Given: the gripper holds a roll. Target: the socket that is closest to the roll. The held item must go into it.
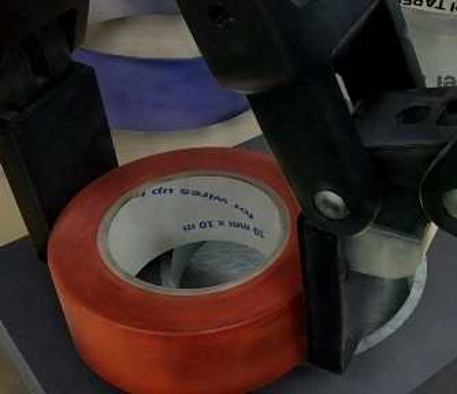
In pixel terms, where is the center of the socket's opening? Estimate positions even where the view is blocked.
[295, 255]

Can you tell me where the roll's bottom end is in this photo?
[206, 294]

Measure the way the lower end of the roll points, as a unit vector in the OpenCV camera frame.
[-0.03, 0.78, 0.63]

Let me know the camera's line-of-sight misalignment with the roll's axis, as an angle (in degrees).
43.9

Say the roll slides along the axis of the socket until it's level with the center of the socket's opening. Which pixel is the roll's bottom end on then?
[206, 302]

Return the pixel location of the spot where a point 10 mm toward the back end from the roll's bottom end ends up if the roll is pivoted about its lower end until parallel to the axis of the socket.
[202, 260]

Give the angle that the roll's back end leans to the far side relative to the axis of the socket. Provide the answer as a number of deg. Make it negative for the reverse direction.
+2.6

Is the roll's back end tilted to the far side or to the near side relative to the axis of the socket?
Far side

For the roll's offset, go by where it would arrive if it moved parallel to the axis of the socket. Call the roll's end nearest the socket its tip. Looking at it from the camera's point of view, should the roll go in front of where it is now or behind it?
behind

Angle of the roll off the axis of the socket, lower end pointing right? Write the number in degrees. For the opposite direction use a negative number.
+1.1
